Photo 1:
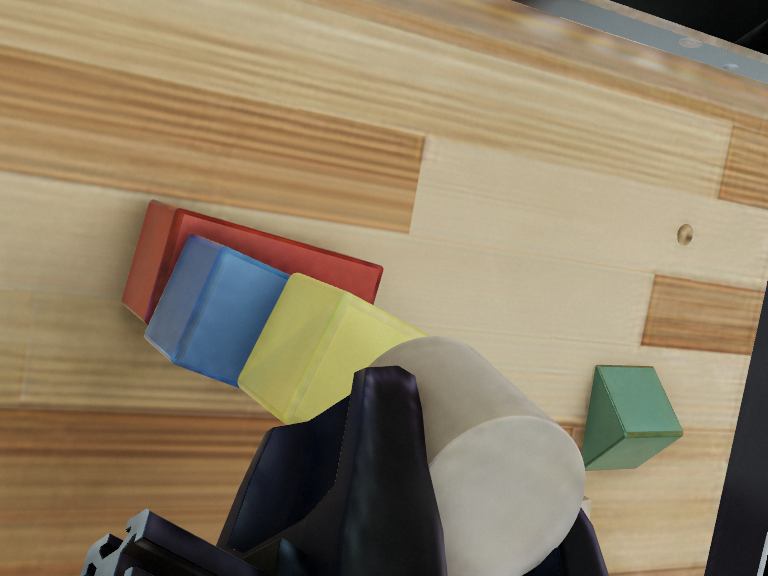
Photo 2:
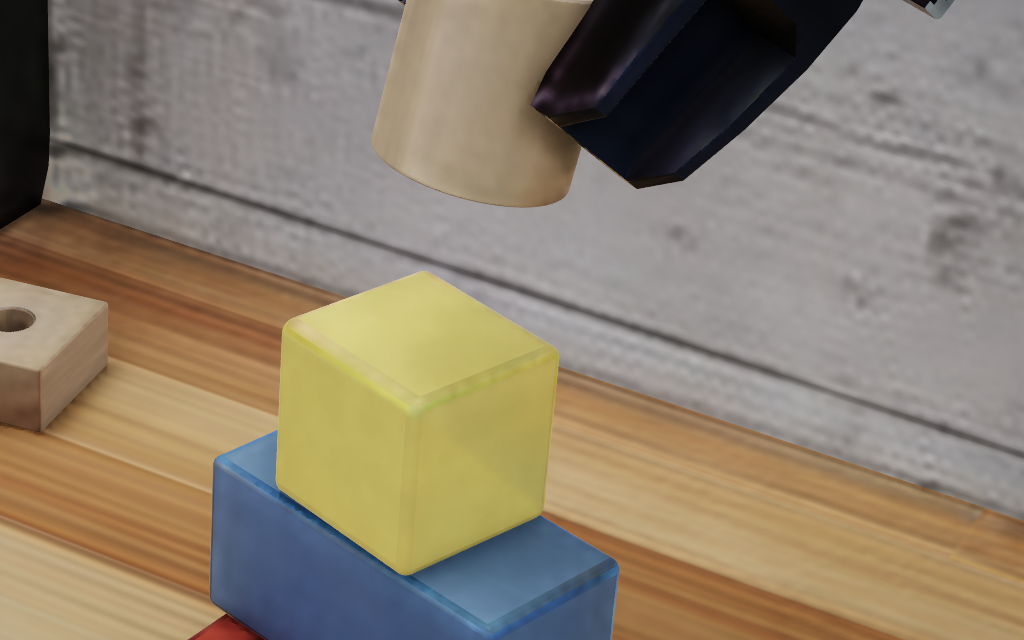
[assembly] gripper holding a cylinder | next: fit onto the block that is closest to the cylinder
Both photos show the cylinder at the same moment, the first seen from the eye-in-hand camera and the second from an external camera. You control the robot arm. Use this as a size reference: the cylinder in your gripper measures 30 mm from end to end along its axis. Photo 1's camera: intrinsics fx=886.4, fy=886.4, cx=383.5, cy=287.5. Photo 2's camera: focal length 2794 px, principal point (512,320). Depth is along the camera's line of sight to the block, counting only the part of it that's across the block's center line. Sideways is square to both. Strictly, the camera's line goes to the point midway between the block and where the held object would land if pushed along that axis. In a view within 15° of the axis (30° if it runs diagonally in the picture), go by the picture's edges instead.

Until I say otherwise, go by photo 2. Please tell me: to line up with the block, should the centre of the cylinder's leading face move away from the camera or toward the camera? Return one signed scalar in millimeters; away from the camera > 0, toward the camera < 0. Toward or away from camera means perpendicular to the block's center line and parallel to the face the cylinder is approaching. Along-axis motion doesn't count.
6.0
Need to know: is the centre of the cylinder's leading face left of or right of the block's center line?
right
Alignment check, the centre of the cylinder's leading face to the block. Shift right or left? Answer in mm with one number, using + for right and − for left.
-5.1
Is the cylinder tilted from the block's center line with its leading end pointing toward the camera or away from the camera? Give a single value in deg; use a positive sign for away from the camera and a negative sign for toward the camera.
-6
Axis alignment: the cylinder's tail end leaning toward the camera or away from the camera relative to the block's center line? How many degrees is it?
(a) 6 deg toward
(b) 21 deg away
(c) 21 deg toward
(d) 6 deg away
d
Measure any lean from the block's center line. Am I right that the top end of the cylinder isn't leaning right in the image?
No
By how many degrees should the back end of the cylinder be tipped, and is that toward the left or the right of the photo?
10°, toward the left.
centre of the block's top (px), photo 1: (373,384)
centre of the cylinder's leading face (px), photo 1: (421,411)
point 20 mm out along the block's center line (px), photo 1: (423,412)
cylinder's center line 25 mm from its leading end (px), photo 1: (485,487)
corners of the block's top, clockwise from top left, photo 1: (347,292), (457,350), (398,471), (282,422)
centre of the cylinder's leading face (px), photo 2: (470,165)
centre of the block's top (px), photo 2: (421,332)
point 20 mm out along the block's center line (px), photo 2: (430,209)
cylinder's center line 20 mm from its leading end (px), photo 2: (506,30)
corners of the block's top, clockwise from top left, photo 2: (279,318), (426,264), (563,346), (415,406)
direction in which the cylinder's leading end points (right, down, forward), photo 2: [-0.25, 0.89, 0.38]
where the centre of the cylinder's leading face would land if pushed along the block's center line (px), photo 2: (455,355)
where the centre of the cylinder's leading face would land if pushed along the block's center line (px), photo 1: (344,368)
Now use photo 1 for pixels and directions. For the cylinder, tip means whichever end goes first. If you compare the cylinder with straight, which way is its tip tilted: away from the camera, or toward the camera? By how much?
Away from the camera, 2 degrees
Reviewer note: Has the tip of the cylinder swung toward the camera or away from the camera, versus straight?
The tip has swung 2° away from the camera.
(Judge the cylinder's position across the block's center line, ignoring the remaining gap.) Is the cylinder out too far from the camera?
No
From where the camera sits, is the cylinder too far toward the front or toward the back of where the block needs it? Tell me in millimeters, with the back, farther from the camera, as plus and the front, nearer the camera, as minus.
-7.9 mm
